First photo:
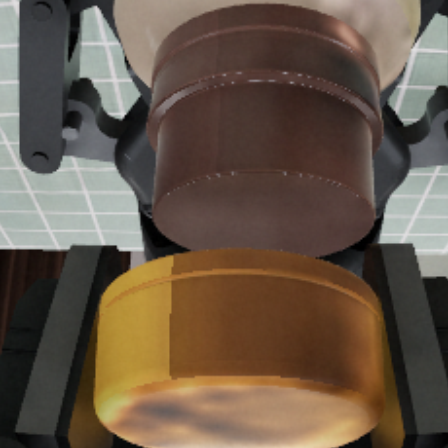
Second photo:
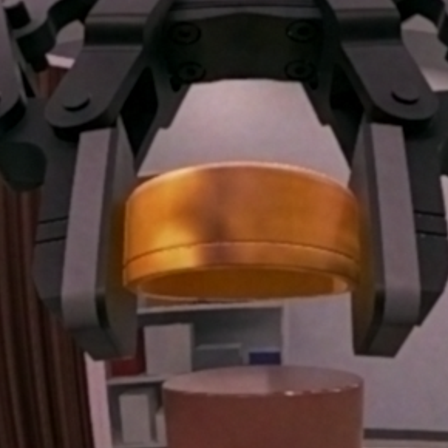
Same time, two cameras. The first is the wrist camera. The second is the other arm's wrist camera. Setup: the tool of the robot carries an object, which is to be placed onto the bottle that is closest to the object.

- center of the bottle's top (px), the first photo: (263, 224)
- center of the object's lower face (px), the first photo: (239, 316)
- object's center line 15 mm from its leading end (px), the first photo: (239, 416)
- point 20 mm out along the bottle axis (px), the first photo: (262, 350)
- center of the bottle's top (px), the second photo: (262, 376)
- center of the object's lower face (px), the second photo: (242, 286)
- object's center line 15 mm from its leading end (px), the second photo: (242, 205)
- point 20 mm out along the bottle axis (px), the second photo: (260, 260)
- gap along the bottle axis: 16 mm
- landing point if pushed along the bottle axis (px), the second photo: (244, 374)
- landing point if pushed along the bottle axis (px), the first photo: (241, 216)
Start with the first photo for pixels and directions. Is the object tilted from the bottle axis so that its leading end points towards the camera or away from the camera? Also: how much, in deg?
away, 8°
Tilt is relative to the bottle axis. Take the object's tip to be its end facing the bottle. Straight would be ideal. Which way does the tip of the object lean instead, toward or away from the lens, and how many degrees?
Away from the lens, 8°
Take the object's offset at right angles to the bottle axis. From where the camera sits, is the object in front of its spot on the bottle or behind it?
in front
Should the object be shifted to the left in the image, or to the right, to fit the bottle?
It should be shifted to the right.
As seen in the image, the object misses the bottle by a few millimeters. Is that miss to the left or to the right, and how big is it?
To the left, 3 mm
